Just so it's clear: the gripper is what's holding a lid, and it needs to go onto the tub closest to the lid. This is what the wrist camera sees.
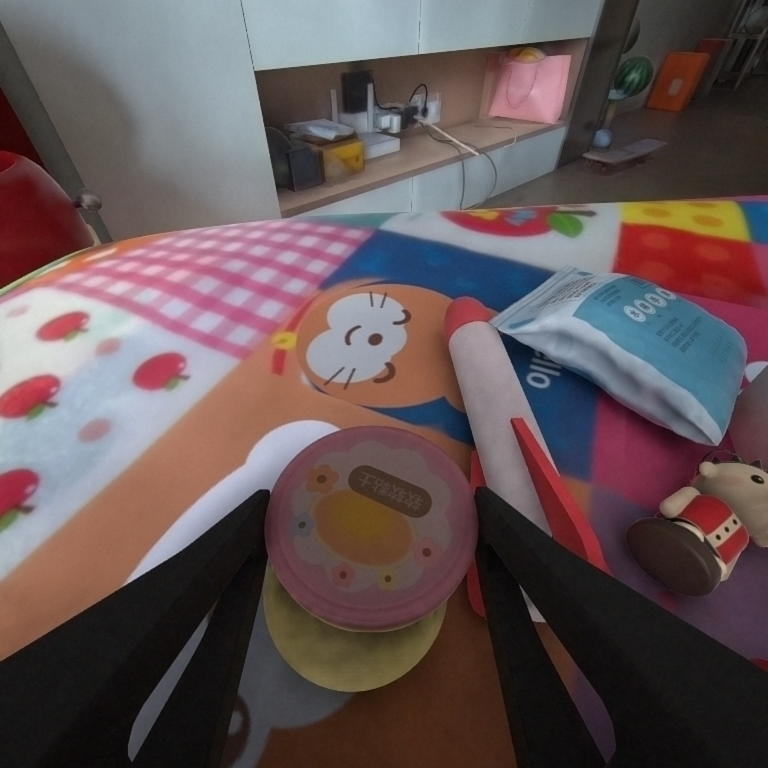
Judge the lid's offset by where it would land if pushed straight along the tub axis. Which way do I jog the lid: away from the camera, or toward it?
toward
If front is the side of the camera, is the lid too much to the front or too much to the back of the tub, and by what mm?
Too much to the back, 11.5 mm.
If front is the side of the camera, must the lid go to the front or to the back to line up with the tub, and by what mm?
To the front, 11.5 mm.
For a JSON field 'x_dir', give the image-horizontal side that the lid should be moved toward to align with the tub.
left
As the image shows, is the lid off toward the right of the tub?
Yes
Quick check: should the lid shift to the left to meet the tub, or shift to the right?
It should shift to the left.
